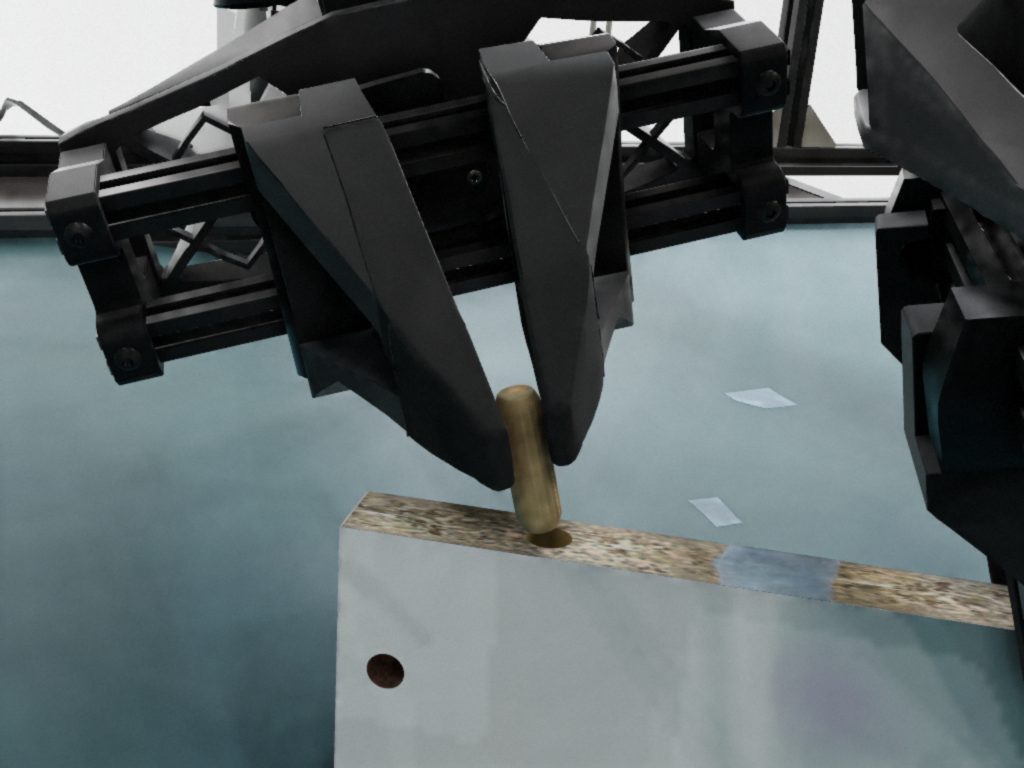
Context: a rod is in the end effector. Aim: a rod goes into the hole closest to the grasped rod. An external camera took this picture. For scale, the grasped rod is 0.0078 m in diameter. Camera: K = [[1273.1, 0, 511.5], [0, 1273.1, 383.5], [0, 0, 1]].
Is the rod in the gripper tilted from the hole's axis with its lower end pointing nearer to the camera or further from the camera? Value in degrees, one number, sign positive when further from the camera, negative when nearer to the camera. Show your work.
If it were straight, the rod would be seen about 64° from end-on
It's seen about 62° from end-on
Its top leans 64 - 62 = 2° nearer to the camera, so its lower end points further from the camera
=> 2
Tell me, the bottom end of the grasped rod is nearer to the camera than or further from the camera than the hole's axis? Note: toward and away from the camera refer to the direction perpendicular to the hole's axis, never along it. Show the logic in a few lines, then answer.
Lower end at (541, 525), hole at (548, 537)
Gap along the axis ≈ 3.2 mm
Pushed straight in, it lands at (540, 542)
Its miss has a component of 5.5 px nearer to the camera
Scale that way ≈ 2.68 px/mm
Offset = 5.5 / 2.68 = 2.1 mm
=> nearer
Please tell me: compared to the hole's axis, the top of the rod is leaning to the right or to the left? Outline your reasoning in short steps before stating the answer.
Lower end at (541, 525)
20 mm back along its center line: (520, 418)
If it were straight, that would be at (552, 415)
The difference has a component of 31.1 px to the left
At about 6.13 px/mm, that's 31.1 / 6.13 = 5.1 mm
Its top leans asin(5.1 / 20) = 15° that way, so its lower end points to the right
=> left
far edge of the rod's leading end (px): (542, 515)
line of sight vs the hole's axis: 63 degrees
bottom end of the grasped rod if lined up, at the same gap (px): (550, 520)
